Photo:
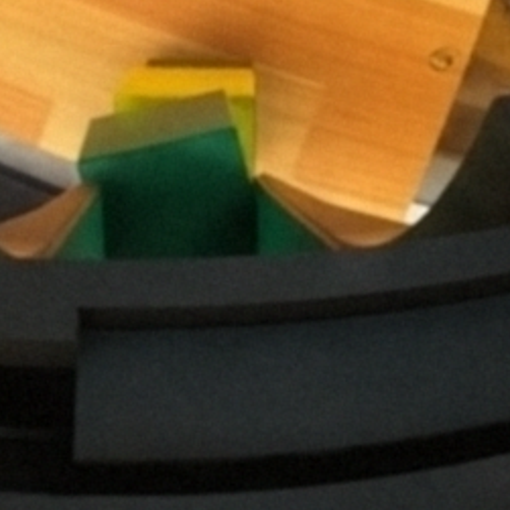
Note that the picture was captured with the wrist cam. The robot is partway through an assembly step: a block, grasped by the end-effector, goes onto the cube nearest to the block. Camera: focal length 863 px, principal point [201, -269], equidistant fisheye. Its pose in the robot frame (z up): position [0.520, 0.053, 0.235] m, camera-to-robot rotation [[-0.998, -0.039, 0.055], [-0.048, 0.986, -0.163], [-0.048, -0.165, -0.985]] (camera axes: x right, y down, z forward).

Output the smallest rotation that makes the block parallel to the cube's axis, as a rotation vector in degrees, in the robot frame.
[0, 5, 0]
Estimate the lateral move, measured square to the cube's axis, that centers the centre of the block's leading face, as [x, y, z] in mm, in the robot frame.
[-1.9, -0.4, 0.0]
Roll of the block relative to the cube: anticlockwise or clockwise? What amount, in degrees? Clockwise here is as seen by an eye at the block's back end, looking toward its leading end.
anticlockwise, 14 degrees
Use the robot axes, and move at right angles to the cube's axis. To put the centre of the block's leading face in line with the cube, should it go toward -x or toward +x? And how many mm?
-x, 1.9 mm
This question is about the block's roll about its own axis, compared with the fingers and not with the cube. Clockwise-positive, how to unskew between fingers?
+13°
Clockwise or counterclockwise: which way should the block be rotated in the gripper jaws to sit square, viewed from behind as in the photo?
Clockwise
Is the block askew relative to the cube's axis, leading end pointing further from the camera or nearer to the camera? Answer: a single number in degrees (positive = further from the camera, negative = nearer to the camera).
1
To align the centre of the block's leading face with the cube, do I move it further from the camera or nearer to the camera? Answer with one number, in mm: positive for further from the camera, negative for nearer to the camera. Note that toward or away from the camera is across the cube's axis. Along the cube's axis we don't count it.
-0.7
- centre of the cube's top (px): [183, 162]
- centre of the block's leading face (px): [173, 165]
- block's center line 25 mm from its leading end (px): [175, 209]
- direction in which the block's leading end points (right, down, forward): [-0.04, 0.17, 0.99]
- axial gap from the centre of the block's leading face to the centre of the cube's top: 1.7 mm
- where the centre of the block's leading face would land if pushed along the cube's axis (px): [174, 163]
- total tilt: 5 degrees
